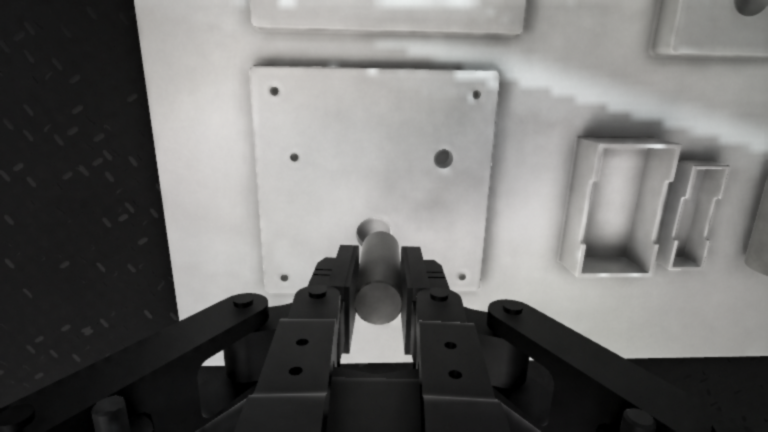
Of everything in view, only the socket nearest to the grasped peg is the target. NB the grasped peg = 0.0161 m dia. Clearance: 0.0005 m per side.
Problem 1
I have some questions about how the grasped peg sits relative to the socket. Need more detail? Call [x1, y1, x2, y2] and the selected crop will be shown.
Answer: [280, 210, 460, 390]
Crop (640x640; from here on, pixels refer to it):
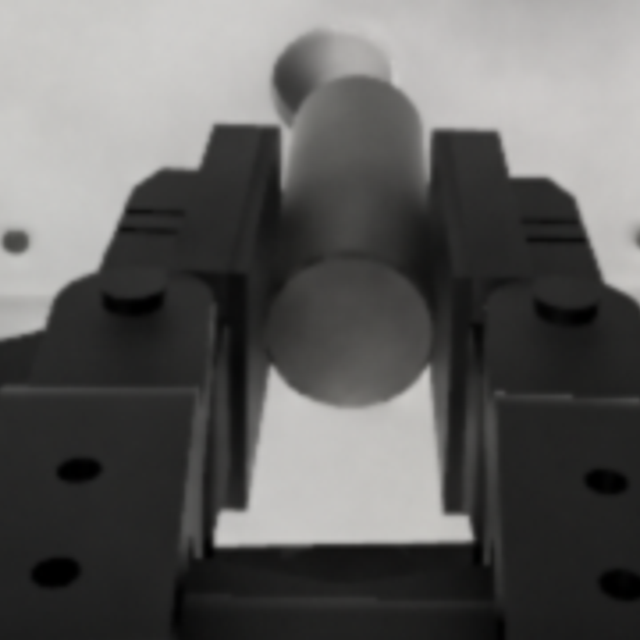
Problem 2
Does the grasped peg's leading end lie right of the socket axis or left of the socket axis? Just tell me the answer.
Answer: right
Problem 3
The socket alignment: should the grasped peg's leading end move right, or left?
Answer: left
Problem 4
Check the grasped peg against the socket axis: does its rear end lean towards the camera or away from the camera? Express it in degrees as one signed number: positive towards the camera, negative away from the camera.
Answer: 1.1
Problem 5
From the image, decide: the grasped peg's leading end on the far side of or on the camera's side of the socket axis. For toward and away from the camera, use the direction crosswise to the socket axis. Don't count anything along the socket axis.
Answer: camera's side
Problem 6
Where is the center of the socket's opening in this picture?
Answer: (334, 86)
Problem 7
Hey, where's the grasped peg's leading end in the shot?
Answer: (357, 136)
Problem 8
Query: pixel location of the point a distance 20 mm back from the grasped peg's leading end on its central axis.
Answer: (354, 202)
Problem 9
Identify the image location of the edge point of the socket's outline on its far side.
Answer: (340, 144)
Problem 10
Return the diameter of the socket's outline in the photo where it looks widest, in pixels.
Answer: 124
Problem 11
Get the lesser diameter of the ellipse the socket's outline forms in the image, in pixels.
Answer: 115
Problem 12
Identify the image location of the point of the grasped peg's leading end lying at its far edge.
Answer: (364, 197)
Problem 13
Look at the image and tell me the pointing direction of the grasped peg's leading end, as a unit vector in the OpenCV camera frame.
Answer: [0.01, -0.29, 0.96]
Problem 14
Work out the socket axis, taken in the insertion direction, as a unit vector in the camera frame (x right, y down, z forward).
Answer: [-0.05, -0.30, 0.95]
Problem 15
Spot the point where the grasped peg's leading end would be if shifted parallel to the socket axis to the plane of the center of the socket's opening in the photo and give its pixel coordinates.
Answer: (349, 67)
